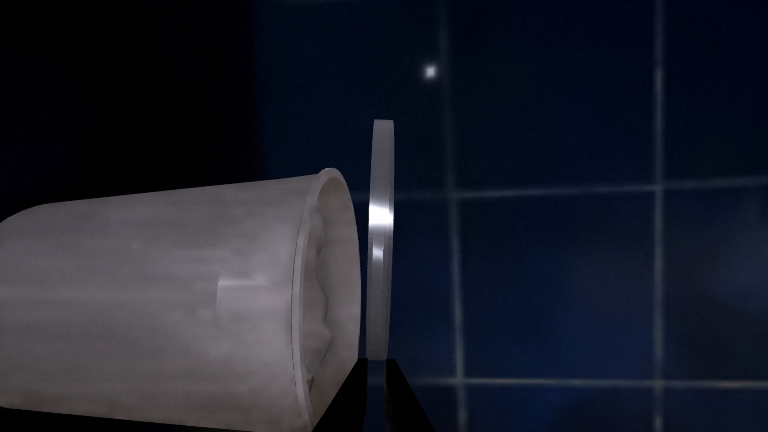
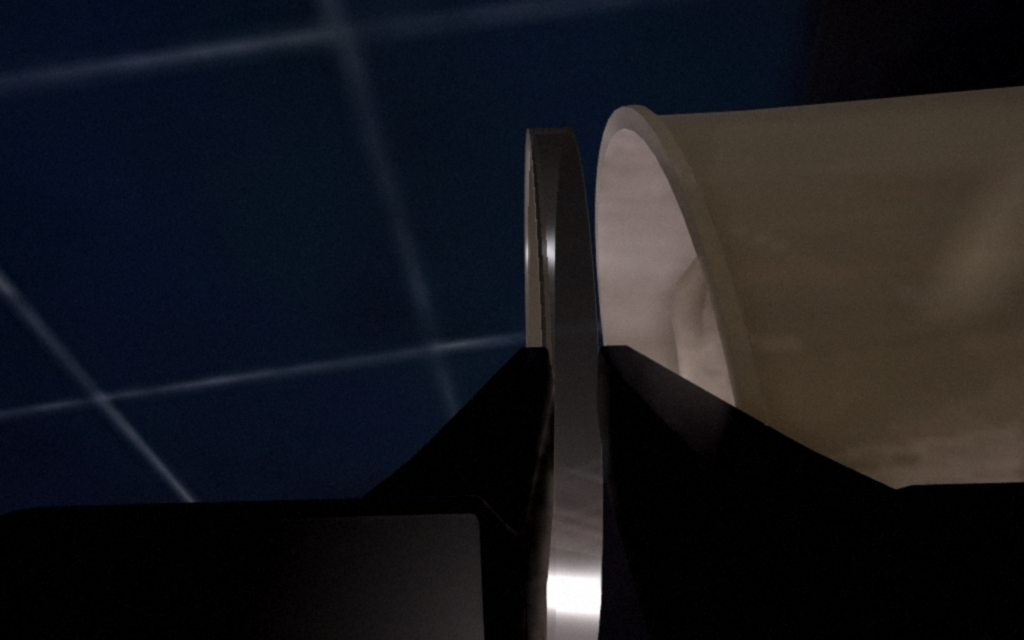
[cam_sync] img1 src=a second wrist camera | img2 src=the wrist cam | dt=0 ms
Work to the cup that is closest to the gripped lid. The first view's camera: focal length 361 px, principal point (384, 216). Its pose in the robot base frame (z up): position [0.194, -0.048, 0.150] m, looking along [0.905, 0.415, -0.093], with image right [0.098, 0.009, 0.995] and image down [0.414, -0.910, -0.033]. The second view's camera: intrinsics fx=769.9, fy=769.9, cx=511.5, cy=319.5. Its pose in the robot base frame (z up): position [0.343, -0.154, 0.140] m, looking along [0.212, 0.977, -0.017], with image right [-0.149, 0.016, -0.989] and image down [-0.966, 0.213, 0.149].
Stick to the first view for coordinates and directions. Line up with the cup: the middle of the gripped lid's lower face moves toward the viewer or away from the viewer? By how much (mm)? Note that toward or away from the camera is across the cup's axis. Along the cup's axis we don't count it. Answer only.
Toward, 20.6 mm
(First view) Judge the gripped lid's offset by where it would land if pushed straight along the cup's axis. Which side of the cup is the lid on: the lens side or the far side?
the far side
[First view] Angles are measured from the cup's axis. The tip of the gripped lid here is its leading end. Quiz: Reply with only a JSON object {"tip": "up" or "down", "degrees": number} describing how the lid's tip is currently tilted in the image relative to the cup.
{"tip": "up", "degrees": 3}
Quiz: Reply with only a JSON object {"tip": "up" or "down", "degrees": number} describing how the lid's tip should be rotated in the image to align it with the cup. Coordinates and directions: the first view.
{"tip": "down", "degrees": 3}
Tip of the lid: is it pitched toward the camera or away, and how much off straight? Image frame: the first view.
Toward, 7°
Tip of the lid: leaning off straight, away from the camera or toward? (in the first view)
Toward
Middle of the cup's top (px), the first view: (340, 295)
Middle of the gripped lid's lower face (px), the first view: (371, 237)
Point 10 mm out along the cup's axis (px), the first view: (362, 295)
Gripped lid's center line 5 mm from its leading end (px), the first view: (381, 237)
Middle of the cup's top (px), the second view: (655, 425)
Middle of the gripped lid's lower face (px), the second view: (570, 391)
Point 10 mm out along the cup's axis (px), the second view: (600, 434)
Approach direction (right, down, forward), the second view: [0.99, -0.15, 0.02]
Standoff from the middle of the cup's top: 11.5 mm
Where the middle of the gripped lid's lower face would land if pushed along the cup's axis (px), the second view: (621, 384)
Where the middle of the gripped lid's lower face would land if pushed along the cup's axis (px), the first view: (349, 238)
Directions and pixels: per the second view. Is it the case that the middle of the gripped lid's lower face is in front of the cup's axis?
No
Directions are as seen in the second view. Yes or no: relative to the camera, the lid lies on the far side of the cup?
Yes
